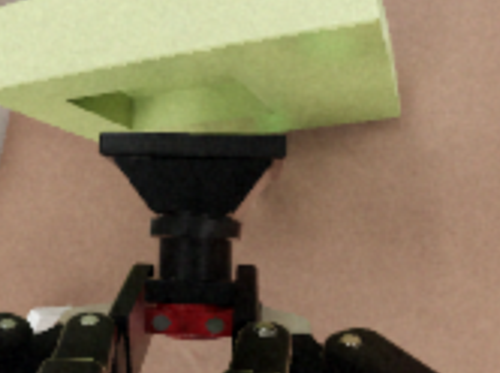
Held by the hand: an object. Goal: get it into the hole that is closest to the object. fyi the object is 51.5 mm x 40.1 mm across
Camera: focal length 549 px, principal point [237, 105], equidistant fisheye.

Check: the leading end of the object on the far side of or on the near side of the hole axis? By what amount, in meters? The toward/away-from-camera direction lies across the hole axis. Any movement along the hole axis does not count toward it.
Hard to tell from this view: somewhere between 0.0140 m to the near side and 0.0000 m. I'd look again from closer, or from another side.
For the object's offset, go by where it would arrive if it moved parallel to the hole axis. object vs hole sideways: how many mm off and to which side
7.6 mm, right
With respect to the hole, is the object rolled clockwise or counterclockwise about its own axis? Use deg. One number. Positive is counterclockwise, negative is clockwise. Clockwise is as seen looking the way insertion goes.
-17
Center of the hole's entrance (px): [173, 106]
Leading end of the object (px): [198, 147]
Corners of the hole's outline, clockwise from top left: [63, 100], [231, 73], [274, 112], [133, 130]
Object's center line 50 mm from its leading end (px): [193, 313]
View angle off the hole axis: 74°
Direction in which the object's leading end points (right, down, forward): [0.02, -0.96, 0.29]
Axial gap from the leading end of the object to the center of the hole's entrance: 0.0158 m
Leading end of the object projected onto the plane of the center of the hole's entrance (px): [197, 97]
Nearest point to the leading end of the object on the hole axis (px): [174, 154]
